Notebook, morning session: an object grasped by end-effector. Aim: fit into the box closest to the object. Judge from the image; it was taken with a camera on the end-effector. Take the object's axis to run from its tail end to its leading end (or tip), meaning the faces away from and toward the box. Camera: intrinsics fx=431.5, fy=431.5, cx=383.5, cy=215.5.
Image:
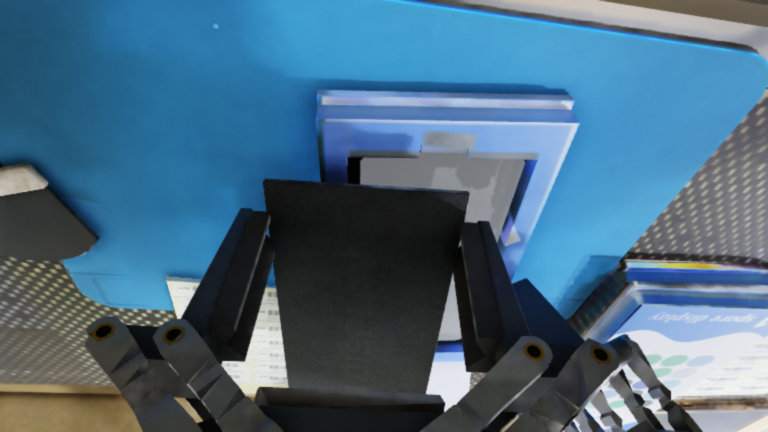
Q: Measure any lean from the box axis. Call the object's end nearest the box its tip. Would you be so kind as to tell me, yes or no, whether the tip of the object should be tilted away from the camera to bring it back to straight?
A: No
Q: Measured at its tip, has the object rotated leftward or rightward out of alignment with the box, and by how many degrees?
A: Rightward, 3°
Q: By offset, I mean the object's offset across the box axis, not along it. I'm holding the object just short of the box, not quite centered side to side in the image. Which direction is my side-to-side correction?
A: Rightward.
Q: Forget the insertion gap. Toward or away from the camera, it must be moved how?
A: Away from the camera
